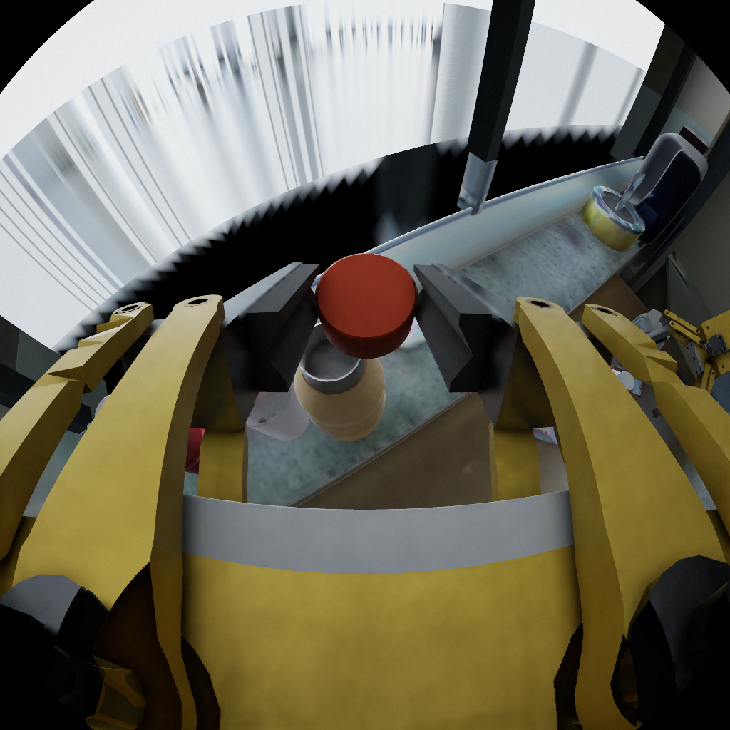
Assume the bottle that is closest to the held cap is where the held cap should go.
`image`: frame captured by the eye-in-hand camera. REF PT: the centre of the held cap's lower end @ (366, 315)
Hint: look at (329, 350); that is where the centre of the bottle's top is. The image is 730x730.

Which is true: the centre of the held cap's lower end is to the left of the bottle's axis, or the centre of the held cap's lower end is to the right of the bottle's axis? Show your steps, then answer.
Leading end at (366, 315), bottle at (329, 350)
Gap along the axis ≈ 27.8 mm
Pushed straight on, it lands at (368, 343)
Its miss has a component of 39.3 px right
Scale that way ≈ 1.95 px/mm
Offset = 39.3 / 1.95 = 20.2 mm
=> Right
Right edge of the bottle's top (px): (363, 344)
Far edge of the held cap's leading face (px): (359, 277)
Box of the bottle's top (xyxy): [295, 320, 364, 383]
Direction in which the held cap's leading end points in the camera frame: [0.02, 0.29, 0.96]
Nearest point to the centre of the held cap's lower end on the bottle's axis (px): (321, 323)
